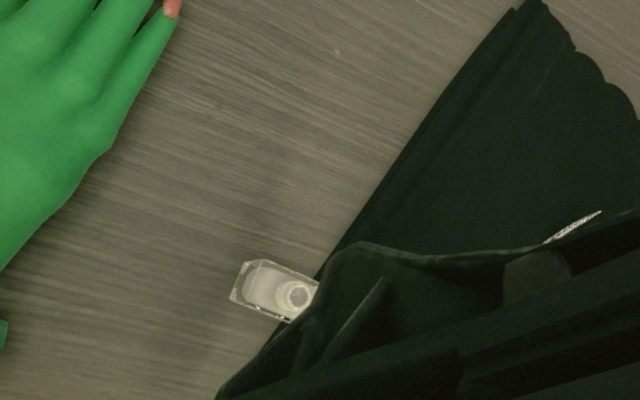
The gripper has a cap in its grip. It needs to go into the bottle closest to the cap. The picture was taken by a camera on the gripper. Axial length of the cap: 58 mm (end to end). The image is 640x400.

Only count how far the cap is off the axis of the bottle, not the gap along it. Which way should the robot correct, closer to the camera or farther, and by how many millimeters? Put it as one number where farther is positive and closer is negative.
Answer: -4.0 mm
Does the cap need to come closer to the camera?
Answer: Yes.
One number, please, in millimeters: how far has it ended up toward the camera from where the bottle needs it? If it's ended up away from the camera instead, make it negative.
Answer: -4.0 mm
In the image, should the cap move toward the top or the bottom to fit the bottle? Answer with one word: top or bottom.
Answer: bottom
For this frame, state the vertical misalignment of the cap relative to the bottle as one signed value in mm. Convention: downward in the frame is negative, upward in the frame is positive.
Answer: +3.1 mm
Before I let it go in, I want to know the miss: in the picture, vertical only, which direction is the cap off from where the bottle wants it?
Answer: Up
